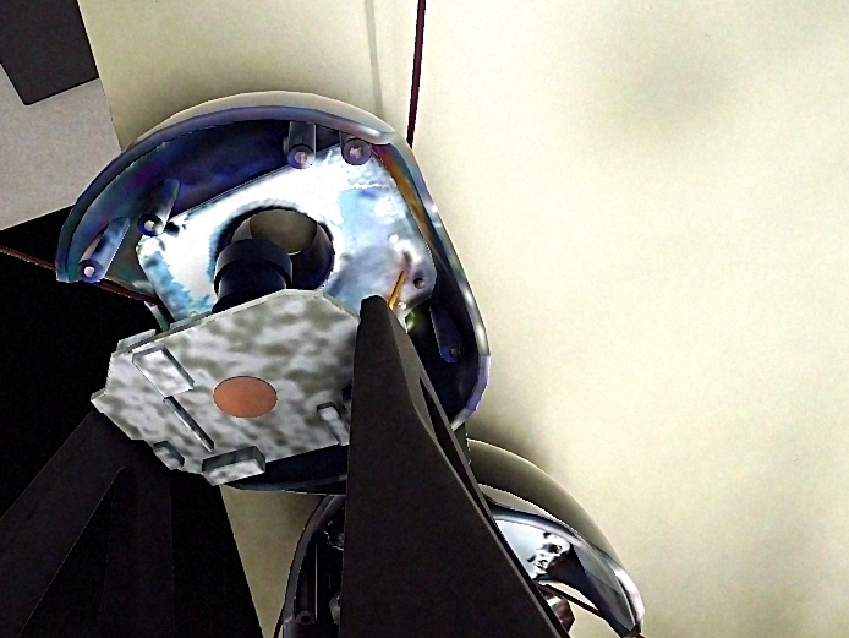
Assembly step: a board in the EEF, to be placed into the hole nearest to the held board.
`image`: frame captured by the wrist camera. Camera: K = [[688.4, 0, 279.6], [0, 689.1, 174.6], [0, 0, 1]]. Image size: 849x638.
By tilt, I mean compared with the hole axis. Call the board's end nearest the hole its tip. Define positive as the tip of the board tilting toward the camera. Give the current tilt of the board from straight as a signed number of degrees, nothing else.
9.6
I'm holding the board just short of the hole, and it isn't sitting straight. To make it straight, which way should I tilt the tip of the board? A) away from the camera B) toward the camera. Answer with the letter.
A
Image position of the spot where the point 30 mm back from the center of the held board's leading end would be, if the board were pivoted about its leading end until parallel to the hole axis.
(240, 360)
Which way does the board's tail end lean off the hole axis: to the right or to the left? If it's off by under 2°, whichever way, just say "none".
right
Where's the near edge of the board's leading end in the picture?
(257, 236)
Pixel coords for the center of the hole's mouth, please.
(280, 257)
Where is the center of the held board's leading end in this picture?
(254, 265)
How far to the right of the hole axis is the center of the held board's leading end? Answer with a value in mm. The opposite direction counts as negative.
-5.4
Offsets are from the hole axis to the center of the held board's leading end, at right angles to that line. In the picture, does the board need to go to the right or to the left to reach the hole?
It needs to go to the right.
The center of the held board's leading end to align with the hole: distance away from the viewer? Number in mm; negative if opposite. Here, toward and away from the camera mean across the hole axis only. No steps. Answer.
0.5
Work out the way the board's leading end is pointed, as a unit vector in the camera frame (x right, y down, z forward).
[0.02, -0.57, 0.82]
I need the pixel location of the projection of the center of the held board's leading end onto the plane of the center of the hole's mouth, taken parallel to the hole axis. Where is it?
(256, 253)
